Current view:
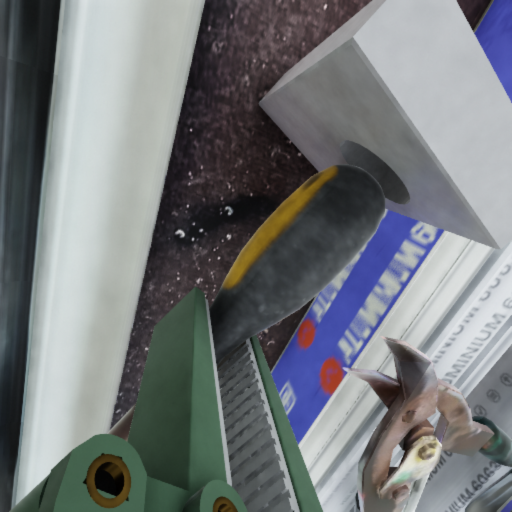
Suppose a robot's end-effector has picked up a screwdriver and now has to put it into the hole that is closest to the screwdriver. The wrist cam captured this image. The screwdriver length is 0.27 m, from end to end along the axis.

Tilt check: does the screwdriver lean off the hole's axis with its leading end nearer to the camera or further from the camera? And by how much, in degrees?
Further, 5 degrees
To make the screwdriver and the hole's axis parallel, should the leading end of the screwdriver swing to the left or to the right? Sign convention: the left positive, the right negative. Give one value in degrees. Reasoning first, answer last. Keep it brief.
Leading end at (368, 178)
50 mm back along its center line: (272, 278)
If it were straight, that would be at (270, 275)
The difference has a component of 2.8 px to the right
At about 2.68 px/mm, that's 2.8 / 2.68 = 1.0 mm
Its tail end leans asin(1.0 / 50) = 1° that way, so its leading end points to the left
=> -1
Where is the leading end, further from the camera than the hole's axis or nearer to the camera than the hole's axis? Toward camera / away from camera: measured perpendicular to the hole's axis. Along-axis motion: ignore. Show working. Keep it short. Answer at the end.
Leading end at (368, 178), hole at (372, 173)
Gap along the axis ≈ 0.7 mm
Pushed straight in, it lands at (369, 176)
Its miss has a component of 4.6 px further from the camera
Scale that way ≈ 0.84 px/mm
Offset = 4.6 / 0.84 = 5.5 mm
=> Further
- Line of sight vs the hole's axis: 74 degrees
